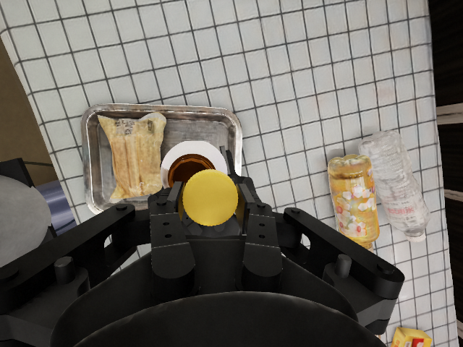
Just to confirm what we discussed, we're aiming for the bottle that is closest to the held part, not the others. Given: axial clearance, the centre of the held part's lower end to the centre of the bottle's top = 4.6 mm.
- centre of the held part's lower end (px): (210, 195)
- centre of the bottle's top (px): (191, 181)
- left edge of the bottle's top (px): (168, 181)
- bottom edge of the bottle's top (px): (192, 203)
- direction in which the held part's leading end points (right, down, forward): [-0.12, -0.14, 0.98]
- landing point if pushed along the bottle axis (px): (210, 193)
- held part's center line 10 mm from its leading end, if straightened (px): (210, 198)
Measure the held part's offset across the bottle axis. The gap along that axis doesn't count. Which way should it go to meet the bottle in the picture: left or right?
Left
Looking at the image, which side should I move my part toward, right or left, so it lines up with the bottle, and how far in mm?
Left, 14.1 mm
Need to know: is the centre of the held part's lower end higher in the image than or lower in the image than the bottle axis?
lower
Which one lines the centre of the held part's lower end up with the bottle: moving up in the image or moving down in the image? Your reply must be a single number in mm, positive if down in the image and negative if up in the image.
-10.1
